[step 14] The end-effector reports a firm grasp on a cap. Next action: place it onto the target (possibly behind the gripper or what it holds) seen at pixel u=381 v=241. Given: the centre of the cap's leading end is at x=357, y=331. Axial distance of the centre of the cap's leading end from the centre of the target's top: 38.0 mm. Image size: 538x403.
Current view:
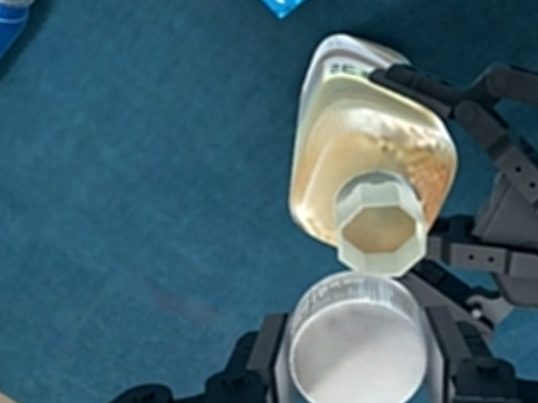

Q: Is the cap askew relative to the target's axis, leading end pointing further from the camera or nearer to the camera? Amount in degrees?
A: Further, 13.9 degrees
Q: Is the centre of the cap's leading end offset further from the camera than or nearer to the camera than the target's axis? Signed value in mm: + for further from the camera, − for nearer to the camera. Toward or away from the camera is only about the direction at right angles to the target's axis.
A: 4.4
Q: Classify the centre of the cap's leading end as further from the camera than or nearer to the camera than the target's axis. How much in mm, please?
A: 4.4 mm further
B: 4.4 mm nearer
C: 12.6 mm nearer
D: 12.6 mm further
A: A
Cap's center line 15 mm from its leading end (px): x=358, y=358
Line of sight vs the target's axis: 32.7 degrees
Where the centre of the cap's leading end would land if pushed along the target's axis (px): x=352, y=255
